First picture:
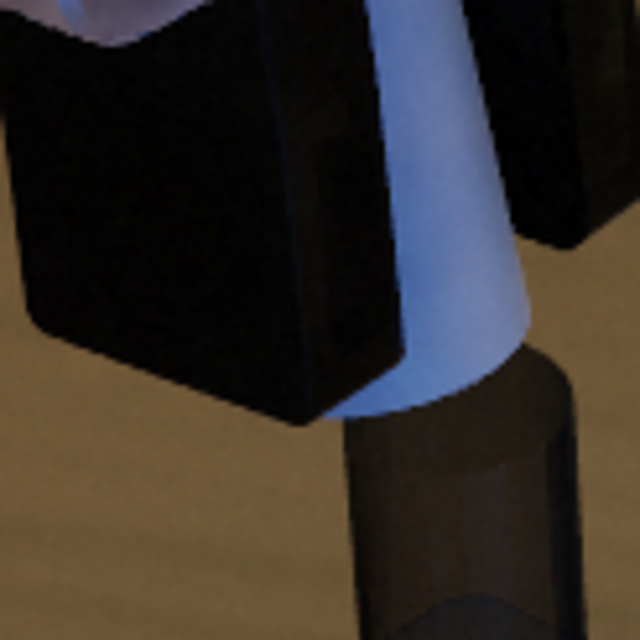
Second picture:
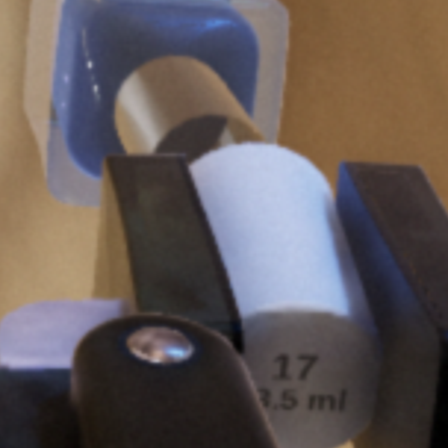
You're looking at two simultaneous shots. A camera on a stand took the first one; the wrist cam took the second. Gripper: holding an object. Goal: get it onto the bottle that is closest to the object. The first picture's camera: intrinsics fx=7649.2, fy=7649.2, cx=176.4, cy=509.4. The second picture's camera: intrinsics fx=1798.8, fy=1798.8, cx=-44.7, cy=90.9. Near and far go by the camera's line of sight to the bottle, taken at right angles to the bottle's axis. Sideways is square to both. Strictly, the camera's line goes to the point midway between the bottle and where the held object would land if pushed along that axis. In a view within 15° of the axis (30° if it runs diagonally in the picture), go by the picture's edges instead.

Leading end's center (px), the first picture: (381, 344)
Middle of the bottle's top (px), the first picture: (457, 402)
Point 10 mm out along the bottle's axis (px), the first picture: (447, 260)
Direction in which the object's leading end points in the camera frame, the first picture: [0.21, 0.86, 0.46]
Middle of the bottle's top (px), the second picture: (211, 177)
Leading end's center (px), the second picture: (246, 219)
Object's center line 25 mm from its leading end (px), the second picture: (287, 369)
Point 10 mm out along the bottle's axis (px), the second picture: (230, 208)
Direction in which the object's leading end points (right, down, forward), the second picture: [0.00, -0.45, 0.89]
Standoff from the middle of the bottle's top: 4.6 mm
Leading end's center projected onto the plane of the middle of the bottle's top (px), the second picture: (237, 204)
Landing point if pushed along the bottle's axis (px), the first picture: (386, 408)

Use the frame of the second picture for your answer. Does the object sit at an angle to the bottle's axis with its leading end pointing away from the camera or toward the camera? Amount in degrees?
Toward, 9.2°

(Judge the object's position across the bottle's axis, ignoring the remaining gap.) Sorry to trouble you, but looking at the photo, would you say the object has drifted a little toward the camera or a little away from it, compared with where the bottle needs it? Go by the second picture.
away
